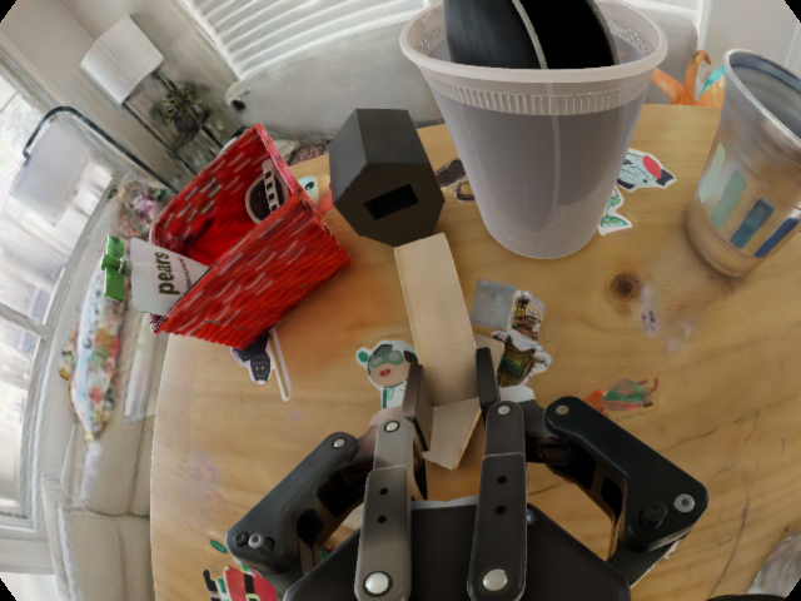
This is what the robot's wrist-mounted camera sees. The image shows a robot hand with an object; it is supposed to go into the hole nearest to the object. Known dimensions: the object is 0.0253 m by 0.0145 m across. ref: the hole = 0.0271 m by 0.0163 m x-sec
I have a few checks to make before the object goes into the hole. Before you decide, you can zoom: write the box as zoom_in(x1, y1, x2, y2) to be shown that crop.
zoom_in(270, 90, 630, 450)
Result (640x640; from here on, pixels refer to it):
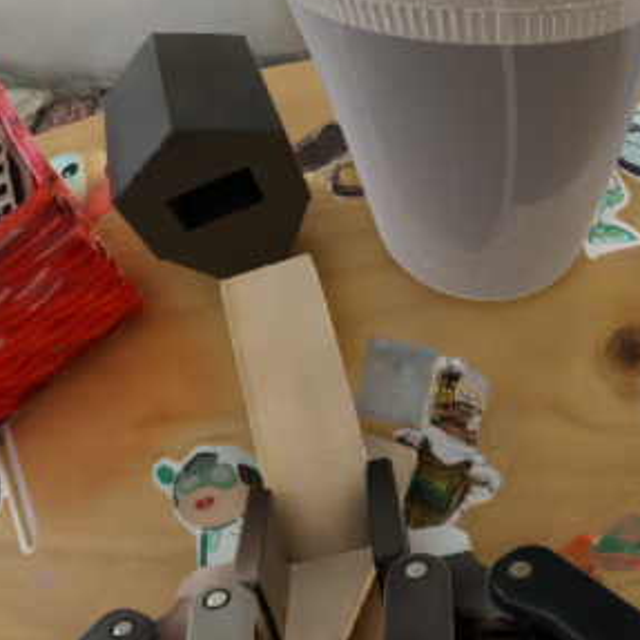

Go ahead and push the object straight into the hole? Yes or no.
No. Tilt the object's tail end 12° towards the camera, pivoting on its leading end. Move the object 9.1 mm left and 1.8 mm towards the camera. Then push it straight in.

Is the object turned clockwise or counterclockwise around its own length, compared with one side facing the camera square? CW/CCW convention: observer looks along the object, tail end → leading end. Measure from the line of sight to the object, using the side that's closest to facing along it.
Counterclockwise
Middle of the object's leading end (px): (269, 276)
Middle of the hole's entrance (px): (215, 200)
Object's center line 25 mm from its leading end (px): (290, 361)
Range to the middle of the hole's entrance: 18.4 cm
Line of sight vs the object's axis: 66°
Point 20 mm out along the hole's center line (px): (228, 249)
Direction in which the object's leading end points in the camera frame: [-0.20, -0.94, 0.28]
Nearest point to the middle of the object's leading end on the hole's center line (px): (236, 281)
